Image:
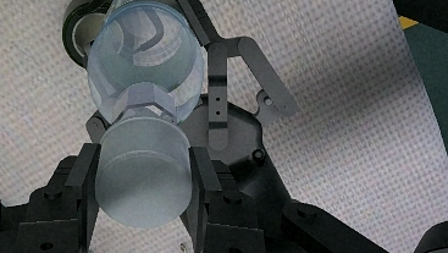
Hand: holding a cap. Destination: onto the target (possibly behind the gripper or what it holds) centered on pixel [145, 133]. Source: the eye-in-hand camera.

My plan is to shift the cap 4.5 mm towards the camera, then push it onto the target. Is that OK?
Not yet. Tilt the cap's back end 5° towards the camera, pivoting on its leading end. Then make that move, and push it straight on.
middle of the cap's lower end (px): [144, 153]
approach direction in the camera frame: [-0.02, -0.36, 0.93]
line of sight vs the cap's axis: 36°
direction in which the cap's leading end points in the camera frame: [-0.01, -0.44, 0.90]
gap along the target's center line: 7.2 mm
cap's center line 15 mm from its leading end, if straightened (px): [144, 177]
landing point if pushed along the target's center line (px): [145, 143]
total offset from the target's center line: 4.5 mm
